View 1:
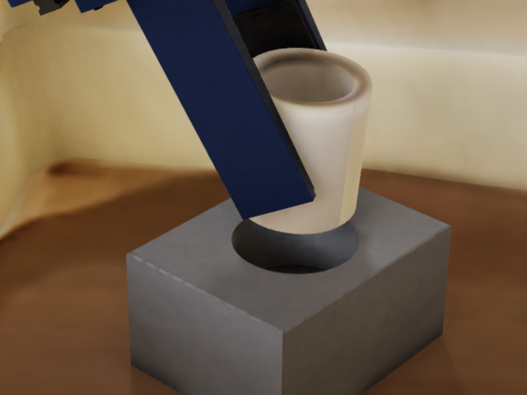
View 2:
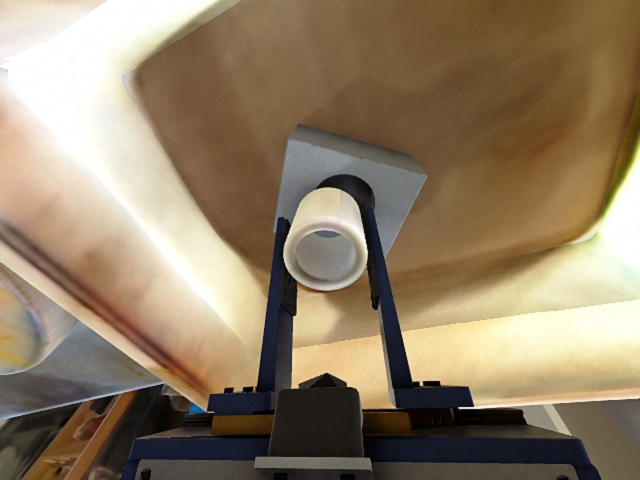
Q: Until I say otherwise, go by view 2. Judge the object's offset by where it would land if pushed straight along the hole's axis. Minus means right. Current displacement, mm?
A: 9 mm
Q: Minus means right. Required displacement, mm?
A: -9 mm
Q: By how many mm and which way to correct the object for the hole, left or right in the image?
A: 9 mm right
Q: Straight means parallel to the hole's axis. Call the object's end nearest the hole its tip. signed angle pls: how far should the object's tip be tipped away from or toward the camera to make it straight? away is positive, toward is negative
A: -5°
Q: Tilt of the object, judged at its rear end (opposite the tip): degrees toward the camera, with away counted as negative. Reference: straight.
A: 5°
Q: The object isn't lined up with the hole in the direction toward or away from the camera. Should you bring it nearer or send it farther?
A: Nearer
